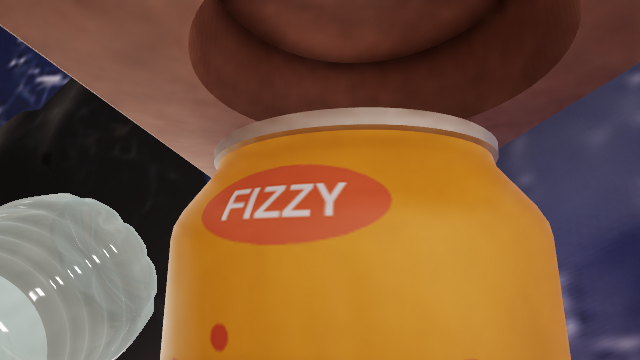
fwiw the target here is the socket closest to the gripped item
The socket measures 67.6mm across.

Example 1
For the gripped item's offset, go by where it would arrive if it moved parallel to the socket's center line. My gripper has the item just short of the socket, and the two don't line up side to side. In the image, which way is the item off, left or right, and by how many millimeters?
Left, 4.2 mm
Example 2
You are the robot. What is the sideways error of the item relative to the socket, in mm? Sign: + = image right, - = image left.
-4.2 mm
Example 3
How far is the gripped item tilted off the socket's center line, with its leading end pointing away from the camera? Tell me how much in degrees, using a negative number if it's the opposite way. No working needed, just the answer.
0
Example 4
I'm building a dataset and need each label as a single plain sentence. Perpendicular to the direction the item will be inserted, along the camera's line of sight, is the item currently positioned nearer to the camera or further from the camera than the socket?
It is positioned further from the camera.
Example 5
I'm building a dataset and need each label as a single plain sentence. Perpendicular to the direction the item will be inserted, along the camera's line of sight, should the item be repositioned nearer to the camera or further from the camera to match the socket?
It should be repositioned nearer to the camera.
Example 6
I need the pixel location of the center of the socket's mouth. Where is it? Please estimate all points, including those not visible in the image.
[369, 79]
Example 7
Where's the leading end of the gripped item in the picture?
[351, 160]
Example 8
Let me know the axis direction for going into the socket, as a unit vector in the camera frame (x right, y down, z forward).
[0.00, -0.98, 0.22]
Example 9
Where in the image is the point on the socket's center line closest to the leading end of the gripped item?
[372, 151]
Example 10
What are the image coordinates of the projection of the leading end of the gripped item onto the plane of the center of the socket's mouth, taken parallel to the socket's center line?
[349, 94]
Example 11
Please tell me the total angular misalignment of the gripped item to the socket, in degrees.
0°
